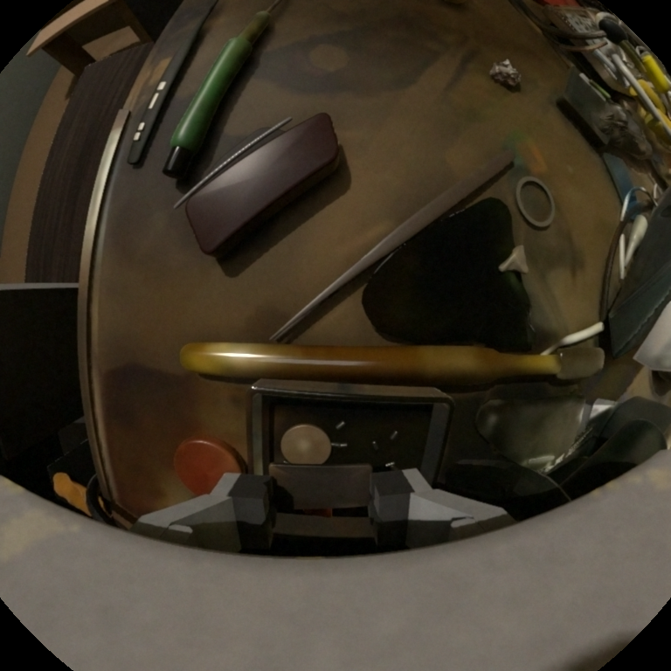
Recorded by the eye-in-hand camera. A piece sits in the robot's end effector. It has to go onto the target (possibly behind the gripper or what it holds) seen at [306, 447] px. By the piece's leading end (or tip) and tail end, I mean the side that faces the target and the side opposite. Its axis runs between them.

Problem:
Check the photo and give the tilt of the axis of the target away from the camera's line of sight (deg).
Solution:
30 deg
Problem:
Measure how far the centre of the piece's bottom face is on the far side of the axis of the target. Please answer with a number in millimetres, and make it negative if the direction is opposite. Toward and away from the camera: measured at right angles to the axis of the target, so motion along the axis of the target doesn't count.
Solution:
-2.7
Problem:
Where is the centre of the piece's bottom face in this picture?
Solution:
[321, 484]
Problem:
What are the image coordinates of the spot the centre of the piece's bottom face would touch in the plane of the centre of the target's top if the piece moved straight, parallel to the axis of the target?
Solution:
[322, 443]
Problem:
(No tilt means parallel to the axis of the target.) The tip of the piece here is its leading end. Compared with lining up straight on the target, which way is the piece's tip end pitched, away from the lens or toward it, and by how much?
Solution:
Away from the lens, 8°
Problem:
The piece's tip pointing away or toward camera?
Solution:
away
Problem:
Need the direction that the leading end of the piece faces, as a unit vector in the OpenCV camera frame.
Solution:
[-0.05, 0.00, 1.00]
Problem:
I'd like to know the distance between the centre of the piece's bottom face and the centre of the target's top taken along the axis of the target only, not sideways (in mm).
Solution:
27.3 mm
